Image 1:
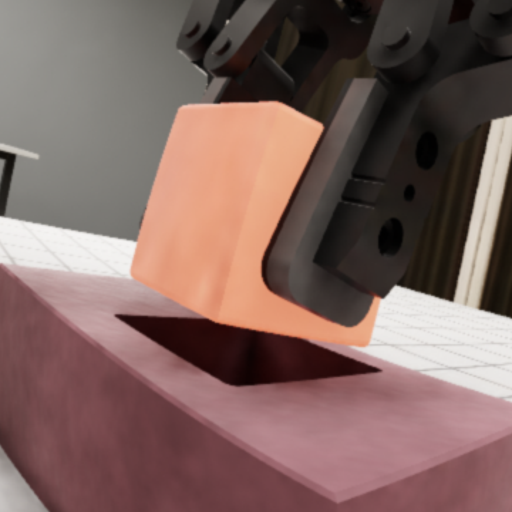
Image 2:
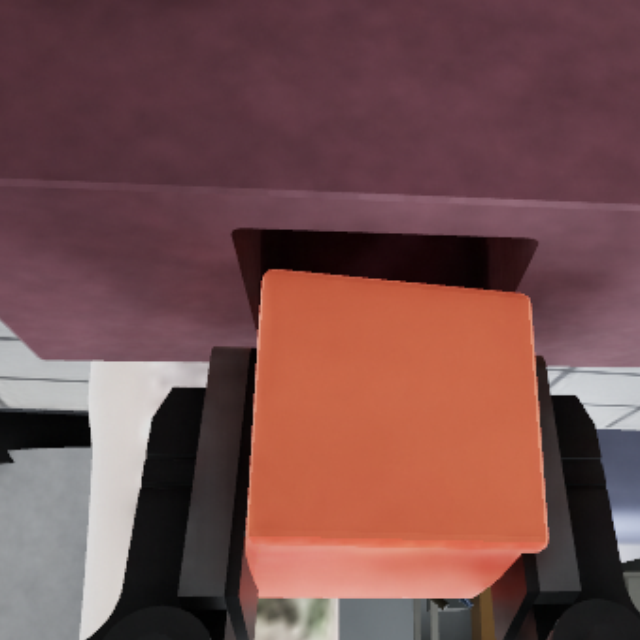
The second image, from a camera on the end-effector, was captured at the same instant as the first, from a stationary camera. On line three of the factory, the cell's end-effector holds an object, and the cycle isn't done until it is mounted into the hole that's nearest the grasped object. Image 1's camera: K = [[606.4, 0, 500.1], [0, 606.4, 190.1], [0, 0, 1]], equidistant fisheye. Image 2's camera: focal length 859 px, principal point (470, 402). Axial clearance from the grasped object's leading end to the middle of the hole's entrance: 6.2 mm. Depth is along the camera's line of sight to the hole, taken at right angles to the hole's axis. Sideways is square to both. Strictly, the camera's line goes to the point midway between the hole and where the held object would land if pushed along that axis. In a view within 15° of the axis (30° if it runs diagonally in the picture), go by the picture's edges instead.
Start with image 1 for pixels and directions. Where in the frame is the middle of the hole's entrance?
(246, 345)
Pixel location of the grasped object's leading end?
(244, 314)
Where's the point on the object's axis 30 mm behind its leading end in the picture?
(286, 161)
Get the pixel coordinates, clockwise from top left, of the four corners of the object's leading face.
(125, 275), (264, 308), (371, 349), (213, 323)
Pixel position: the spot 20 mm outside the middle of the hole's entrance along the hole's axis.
(264, 243)
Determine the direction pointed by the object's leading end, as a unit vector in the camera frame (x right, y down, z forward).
[-0.23, 0.95, -0.20]
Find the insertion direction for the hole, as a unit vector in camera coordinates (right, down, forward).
[-0.20, 0.98, -0.10]
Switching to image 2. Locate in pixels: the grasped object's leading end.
(381, 339)
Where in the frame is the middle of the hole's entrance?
(382, 295)
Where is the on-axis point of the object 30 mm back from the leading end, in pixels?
(381, 538)
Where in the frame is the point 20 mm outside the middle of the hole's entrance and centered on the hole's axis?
(383, 426)
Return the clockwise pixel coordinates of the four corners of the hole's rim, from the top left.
(229, 227), (541, 238), (490, 343), (258, 339)
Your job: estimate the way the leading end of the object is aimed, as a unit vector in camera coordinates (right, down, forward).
[-0.04, -0.92, 0.38]
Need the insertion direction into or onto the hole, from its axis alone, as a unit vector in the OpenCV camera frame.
[-0.04, -0.96, 0.28]
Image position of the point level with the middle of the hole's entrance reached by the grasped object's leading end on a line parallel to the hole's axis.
(381, 300)
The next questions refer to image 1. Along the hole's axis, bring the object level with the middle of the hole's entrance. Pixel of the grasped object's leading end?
(239, 345)
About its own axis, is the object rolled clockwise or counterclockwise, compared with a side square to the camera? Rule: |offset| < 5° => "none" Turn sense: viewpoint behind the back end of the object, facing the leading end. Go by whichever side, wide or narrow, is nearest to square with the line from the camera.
counterclockwise
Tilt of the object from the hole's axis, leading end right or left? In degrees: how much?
left, 4°
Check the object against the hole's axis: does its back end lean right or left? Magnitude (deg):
right, 4°
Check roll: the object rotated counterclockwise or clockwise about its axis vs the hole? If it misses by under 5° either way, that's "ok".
clockwise
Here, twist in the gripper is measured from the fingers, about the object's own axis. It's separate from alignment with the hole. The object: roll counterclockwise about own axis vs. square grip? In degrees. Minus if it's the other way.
-6
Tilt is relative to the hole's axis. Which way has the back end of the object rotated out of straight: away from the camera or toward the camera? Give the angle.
Away from the camera, 5°
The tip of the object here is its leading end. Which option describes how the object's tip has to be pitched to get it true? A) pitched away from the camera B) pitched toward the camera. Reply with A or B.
A
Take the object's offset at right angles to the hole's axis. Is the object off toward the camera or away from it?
toward
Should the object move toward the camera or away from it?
away
